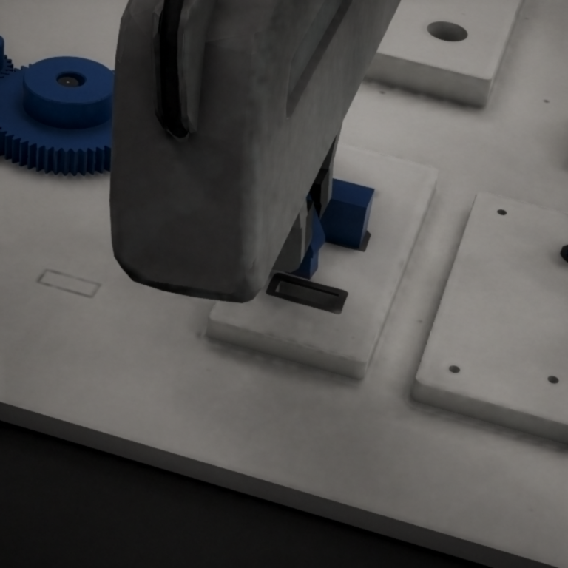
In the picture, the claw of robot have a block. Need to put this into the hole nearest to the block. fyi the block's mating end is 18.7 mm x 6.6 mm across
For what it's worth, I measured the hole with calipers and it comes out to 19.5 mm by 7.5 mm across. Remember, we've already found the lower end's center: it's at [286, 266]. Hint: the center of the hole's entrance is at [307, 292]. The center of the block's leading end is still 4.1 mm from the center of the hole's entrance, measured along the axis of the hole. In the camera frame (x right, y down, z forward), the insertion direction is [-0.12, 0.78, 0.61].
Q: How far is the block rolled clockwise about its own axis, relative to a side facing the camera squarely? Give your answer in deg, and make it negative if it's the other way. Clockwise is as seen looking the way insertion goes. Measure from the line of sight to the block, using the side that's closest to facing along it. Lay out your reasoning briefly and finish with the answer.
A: Across its lower end, its midline runs from [259, 258] to [313, 274]
Square to the camera, that would run from [257, 265] to [316, 267]
So it's rolled about 23° clockwise
So: 23

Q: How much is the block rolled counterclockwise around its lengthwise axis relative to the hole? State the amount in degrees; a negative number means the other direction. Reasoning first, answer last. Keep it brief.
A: Across its lower end, its midline runs from [259, 258] to [313, 274]
Matched to the hole, that would run from [258, 260] to [315, 271]
So it's rolled about 8° clockwise
So: -8

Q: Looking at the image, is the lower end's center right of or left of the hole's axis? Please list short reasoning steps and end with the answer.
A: Lower end at [286, 266], hole at [307, 292]
Gap along the axis ≈ 4.1 mm
Pushed straight in, it lands at [285, 276]
Its miss has a component of 24.3 px left
Scale that way ≈ 3.16 px/mm
Offset = 24.3 / 3.16 = 7.7 mm
So: Left

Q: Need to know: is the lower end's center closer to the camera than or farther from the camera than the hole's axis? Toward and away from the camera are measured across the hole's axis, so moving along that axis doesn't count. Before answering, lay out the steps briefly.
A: Lower end at [286, 266], hole at [307, 292]
Gap along the axis ≈ 4.1 mm
Pushed straight in, it lands at [285, 276]
Its miss has a component of 12.7 px farther from the camera
Scale that way ≈ 1.92 px/mm
Offset = 12.7 / 1.92 = 6.6 mm
So: Farther
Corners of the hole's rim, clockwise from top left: [280, 278], [339, 294], [333, 308], [274, 291]
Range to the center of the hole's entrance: 46.3 cm
